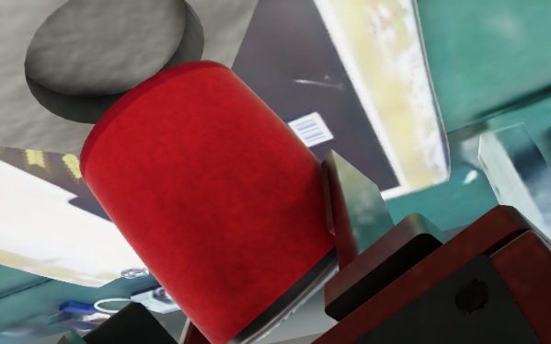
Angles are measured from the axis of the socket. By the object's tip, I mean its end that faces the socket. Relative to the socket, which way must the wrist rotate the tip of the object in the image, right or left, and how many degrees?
Right, 8 degrees
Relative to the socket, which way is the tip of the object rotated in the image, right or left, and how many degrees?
Left, 8 degrees
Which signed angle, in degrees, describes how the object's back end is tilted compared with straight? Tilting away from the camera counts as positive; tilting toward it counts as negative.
+6°
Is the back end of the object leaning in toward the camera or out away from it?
away
